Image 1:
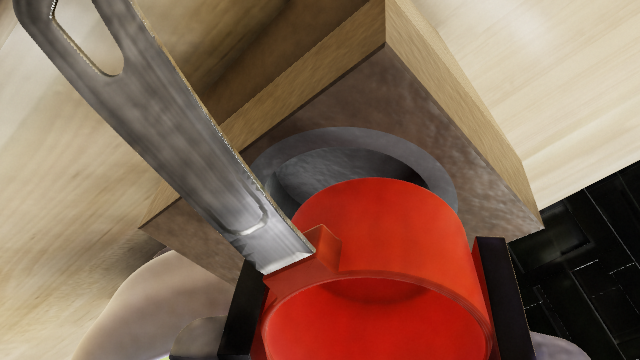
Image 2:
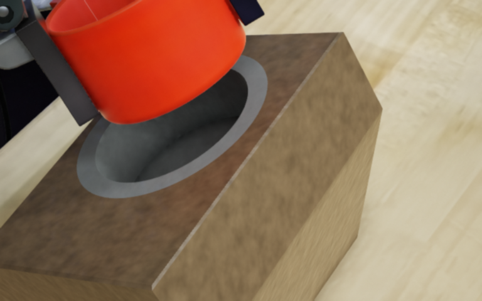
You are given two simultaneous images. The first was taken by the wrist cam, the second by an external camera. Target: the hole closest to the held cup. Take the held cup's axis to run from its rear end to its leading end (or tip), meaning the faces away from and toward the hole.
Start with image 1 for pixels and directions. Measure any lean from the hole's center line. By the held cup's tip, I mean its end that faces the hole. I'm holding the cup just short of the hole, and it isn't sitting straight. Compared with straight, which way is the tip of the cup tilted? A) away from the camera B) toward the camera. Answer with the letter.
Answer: A

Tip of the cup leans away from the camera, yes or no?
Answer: Yes

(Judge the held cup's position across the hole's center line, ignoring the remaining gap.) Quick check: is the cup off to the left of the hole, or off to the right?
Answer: It's off to the right.

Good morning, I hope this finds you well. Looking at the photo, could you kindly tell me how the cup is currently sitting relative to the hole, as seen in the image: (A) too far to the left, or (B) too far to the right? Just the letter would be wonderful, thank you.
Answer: B

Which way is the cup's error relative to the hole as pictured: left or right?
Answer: Right
